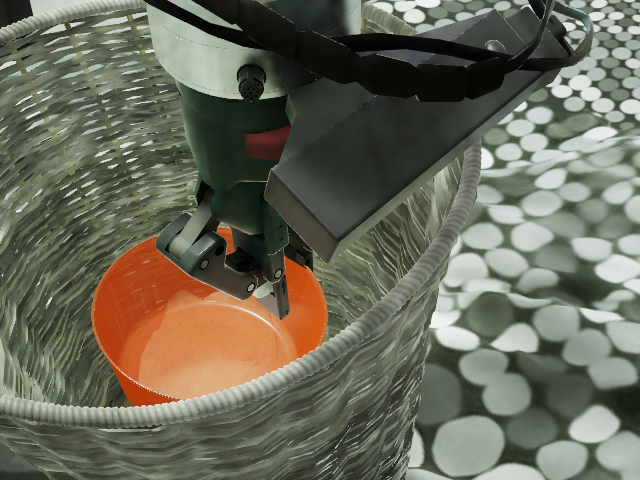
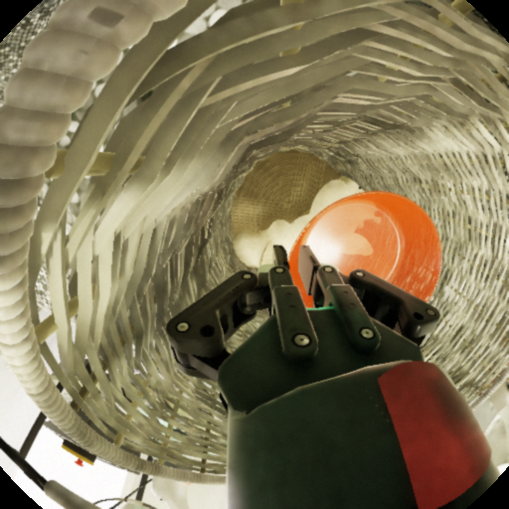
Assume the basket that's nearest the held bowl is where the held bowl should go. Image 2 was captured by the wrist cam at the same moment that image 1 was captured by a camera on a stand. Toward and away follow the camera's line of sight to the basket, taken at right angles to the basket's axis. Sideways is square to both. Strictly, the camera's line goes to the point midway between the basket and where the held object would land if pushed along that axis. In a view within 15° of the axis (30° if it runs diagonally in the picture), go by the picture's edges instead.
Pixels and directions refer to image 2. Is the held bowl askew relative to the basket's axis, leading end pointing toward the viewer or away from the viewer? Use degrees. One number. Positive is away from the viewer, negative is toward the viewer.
5.8
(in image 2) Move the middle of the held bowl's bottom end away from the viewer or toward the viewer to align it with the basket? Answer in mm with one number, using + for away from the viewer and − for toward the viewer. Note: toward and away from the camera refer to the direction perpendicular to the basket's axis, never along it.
1.0
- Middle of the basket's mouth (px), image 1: (216, 344)
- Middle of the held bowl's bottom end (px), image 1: (209, 365)
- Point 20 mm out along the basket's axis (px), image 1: (213, 320)
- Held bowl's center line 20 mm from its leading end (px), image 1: (210, 342)
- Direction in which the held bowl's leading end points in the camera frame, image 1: [-0.09, 0.71, 0.70]
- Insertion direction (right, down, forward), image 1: [0.01, 0.70, 0.71]
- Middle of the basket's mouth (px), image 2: (330, 263)
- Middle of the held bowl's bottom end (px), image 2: (353, 254)
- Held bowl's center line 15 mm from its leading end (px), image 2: (358, 261)
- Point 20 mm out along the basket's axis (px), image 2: (336, 275)
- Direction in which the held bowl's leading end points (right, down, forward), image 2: [0.13, -0.38, 0.92]
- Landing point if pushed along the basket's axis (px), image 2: (350, 250)
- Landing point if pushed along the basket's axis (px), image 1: (210, 375)
